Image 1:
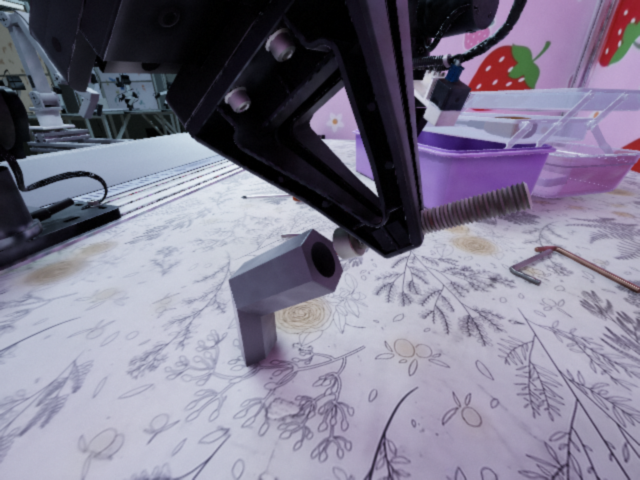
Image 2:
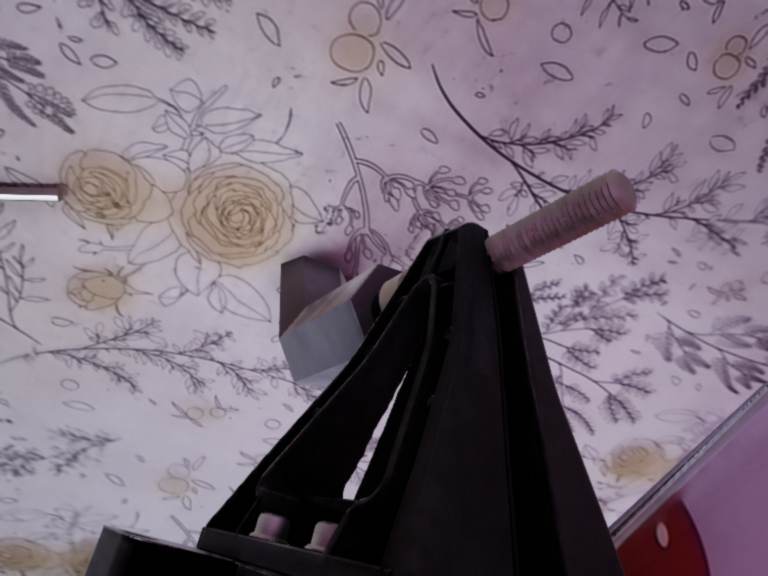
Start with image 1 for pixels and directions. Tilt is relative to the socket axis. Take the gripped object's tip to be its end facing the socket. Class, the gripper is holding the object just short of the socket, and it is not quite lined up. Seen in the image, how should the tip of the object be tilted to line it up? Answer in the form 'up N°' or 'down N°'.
down 7.7°

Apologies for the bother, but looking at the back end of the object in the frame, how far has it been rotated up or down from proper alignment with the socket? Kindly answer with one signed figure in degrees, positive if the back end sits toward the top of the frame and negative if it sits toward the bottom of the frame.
-7.7°

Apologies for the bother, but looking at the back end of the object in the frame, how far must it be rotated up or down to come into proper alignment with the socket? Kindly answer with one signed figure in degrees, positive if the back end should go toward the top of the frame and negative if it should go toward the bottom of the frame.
+7.7°

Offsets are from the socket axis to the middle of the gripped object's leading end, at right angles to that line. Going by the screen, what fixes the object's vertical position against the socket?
Bring it lower

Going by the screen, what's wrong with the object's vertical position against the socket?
It's high

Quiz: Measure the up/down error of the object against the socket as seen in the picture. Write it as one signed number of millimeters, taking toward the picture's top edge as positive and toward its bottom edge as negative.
+3.0 mm

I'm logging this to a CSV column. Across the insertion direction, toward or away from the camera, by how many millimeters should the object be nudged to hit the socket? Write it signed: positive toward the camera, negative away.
3.6

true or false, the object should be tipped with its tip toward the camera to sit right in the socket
true

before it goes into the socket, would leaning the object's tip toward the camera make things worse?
no

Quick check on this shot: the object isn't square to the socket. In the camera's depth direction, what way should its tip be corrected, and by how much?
Toward the camera, 3.0°
